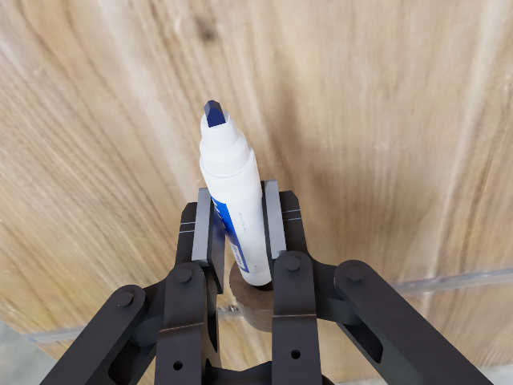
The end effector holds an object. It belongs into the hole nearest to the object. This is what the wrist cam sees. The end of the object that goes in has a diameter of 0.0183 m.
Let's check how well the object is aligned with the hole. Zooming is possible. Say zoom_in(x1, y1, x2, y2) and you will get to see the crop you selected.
zoom_in(150, 120, 350, 320)
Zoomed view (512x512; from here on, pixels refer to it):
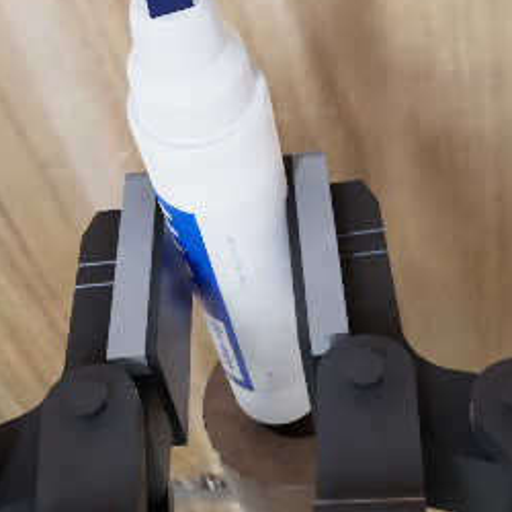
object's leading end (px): (278, 381)
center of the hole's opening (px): (300, 393)
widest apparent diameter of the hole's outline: 100 px
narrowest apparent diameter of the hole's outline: 85 px
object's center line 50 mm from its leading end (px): (243, 261)
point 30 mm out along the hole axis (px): (273, 306)
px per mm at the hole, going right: 4.9
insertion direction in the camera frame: [0.19, 0.68, 0.71]
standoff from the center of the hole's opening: 6 mm
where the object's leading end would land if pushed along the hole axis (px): (283, 397)

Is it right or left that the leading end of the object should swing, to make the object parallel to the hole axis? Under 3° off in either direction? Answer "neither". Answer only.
neither

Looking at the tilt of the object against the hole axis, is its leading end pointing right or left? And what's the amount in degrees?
left, 1°

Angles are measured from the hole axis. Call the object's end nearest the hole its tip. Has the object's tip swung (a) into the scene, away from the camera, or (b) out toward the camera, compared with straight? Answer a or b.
a

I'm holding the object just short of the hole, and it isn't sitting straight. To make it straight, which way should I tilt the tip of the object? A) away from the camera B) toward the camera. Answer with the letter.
B

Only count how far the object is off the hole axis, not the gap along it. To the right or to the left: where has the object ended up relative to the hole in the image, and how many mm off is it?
To the left, 4 mm

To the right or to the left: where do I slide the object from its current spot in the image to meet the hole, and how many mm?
To the right, 4 mm
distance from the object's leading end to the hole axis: 4 mm
